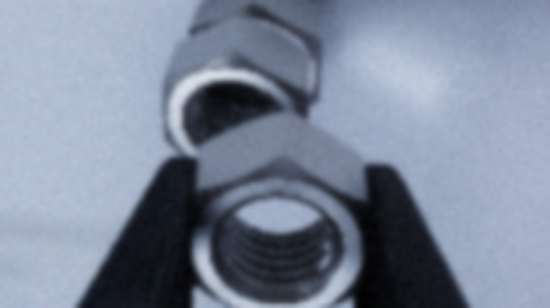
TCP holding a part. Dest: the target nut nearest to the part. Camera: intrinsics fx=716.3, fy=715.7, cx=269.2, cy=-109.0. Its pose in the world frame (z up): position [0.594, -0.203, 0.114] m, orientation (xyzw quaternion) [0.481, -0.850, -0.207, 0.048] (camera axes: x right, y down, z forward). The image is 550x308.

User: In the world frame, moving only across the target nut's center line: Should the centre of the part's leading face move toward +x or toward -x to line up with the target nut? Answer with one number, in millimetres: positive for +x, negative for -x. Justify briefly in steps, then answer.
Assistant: Move to the right ≈ -8.6 mm, along [-0.66, -0.76, 0.00]
Move away from the viewer ≈ 1.6 mm, along [-0.76, 0.66, 0.00]
x: -8.6 × -0.66 + 1.6 × -0.76 = 4.5 mm
Answer: 4.5
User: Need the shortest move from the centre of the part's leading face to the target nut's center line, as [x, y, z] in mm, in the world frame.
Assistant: [4.4, 7.6, 0.0]
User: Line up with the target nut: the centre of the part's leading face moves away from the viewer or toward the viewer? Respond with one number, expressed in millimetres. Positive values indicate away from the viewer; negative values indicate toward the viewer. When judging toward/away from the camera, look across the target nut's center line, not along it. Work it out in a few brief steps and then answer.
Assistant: Leading end at (278, 186), target nut at (232, 123)
Gap along the axis ≈ 12.3 mm
Pushed straight on, it lands at (286, 126)
Its miss has a component of 7.9 px toward the viewer
Scale that way ≈ 4.87 px/mm
Offset = 7.9 / 4.87 = 1.6 mm
Answer: 1.6
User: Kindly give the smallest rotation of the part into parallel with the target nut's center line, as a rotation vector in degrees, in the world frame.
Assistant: [-8, -3, 0]
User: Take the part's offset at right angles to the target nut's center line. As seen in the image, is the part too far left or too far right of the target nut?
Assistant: Too far right
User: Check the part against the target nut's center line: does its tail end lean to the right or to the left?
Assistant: right
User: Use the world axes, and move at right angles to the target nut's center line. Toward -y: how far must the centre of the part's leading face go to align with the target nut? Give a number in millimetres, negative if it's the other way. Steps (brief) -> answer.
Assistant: Move to the right ≈ -8.6 mm, along [-0.66, -0.76, 0.00]
Move away from the viewer ≈ 1.6 mm, along [-0.76, 0.66, 0.00]
y: -8.6 × -0.76 + 1.6 × 0.66 = 7.6 mm
Answer: -7.6
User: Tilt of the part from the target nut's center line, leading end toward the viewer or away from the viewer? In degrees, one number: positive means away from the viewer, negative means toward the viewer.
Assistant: 8
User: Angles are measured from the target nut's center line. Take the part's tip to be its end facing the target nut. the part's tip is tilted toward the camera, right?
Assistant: no
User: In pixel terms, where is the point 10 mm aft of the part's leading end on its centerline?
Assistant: (277, 238)
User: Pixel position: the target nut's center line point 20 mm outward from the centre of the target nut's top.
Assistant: (207, 226)
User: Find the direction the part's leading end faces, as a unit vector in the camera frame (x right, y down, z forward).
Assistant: [0.03, -0.29, 0.96]
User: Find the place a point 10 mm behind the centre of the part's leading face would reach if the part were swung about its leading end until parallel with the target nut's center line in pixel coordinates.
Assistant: (270, 245)
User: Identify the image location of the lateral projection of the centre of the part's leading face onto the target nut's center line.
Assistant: (218, 182)
